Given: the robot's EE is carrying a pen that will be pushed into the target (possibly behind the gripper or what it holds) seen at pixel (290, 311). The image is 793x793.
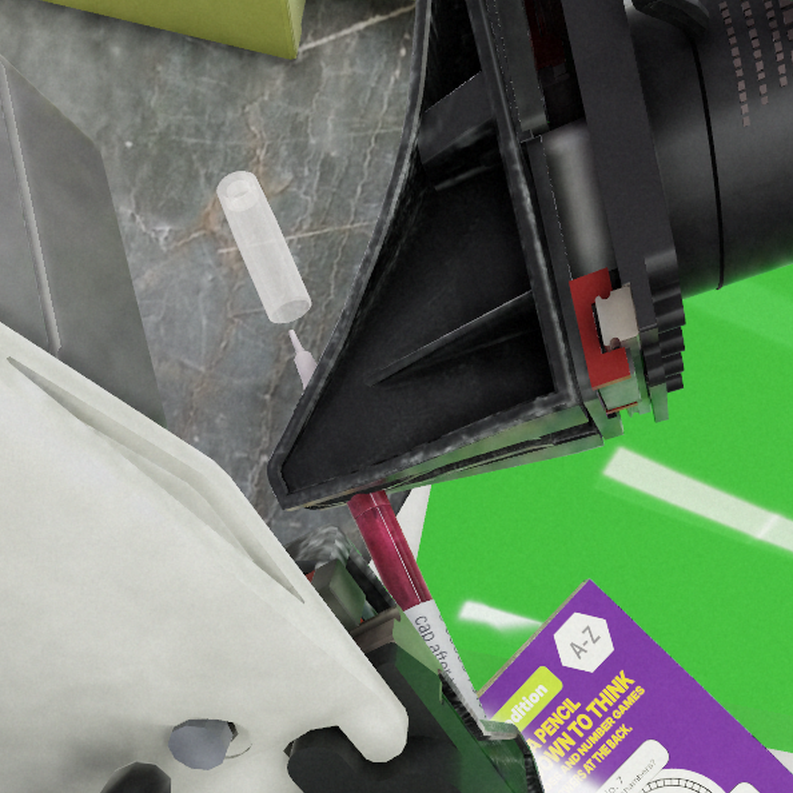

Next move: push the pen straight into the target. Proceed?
Yes. It's lined up and straight, so slide it straight in.
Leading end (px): [291, 331]
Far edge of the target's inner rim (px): [294, 320]
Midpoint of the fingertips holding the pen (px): [468, 726]
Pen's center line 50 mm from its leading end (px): [372, 512]
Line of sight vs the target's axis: 64.6°
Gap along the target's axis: 4.1 mm
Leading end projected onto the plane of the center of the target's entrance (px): [284, 316]
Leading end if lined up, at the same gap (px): [297, 326]
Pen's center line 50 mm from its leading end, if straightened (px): [369, 514]
